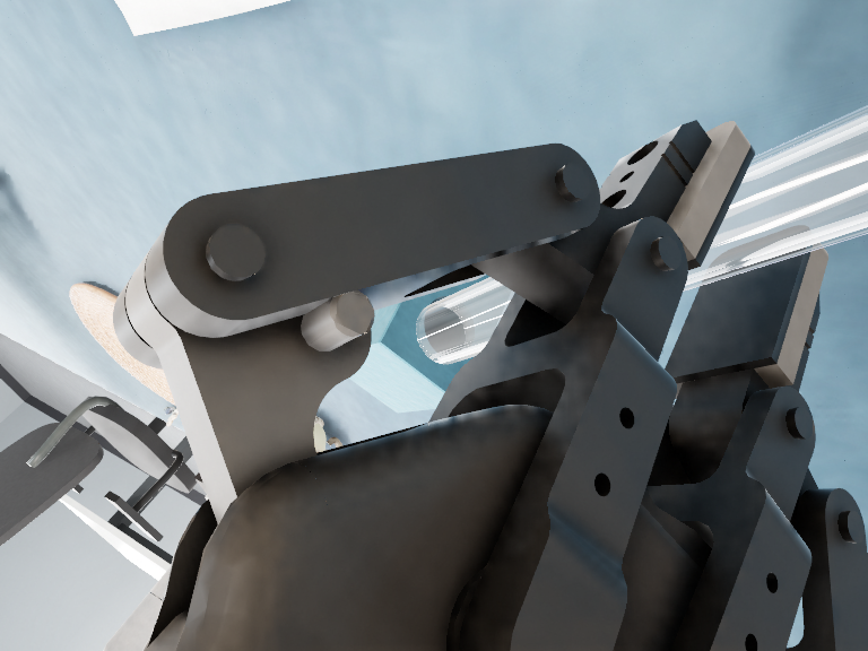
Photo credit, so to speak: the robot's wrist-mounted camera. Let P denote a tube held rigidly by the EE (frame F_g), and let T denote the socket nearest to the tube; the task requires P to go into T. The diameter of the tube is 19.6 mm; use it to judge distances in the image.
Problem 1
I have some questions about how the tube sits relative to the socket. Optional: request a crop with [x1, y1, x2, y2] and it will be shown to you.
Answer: [350, 240, 510, 400]
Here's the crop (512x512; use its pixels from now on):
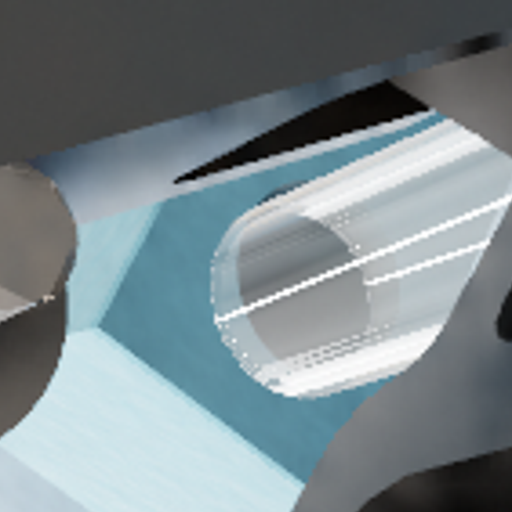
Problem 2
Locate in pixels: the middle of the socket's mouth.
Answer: (320, 279)
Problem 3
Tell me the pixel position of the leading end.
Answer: (294, 299)
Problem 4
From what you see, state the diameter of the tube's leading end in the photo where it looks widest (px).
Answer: 200
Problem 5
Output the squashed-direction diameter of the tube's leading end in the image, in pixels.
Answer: 161
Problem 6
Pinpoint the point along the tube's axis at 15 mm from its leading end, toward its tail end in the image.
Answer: (385, 265)
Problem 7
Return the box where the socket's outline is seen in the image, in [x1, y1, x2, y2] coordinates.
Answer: [237, 180, 399, 379]
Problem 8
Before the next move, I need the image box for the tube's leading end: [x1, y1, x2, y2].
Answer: [208, 202, 376, 398]
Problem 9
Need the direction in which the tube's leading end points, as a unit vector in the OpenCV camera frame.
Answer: [-0.55, 0.22, 0.81]
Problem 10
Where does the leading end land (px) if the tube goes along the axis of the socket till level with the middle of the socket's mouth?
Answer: (282, 302)
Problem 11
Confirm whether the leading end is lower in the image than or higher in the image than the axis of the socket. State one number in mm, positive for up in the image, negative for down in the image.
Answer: -1
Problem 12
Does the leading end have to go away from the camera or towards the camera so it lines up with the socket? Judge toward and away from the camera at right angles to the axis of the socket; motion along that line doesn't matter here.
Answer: away
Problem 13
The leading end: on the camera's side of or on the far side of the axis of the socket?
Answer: camera's side
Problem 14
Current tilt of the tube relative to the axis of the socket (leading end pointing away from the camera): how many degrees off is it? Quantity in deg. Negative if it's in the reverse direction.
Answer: 2
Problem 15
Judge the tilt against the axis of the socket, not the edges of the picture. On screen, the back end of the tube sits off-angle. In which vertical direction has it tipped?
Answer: Up
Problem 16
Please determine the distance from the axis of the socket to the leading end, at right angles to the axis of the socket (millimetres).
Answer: 6
